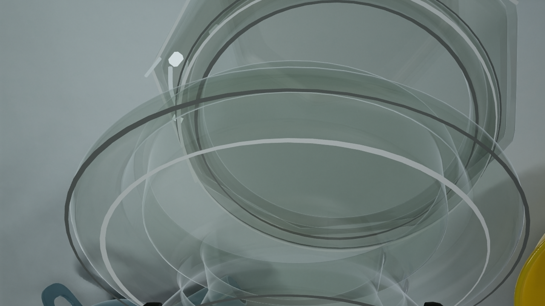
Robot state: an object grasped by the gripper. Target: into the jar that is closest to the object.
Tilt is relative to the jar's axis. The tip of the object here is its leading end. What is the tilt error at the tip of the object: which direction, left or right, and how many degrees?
Left, 4°

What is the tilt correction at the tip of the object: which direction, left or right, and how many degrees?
Right, 4°

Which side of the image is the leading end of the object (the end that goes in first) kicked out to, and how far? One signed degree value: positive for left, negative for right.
4°

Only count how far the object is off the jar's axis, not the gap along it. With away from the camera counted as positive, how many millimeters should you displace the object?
6 mm

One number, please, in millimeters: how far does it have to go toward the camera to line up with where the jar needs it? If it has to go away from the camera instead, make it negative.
-6 mm

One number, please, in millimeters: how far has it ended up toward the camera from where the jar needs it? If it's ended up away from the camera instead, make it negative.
+6 mm

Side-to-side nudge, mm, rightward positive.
9 mm

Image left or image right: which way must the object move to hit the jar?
Image right

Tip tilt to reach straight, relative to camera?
12° away from the camera.

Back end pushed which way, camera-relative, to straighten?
Toward the camera.
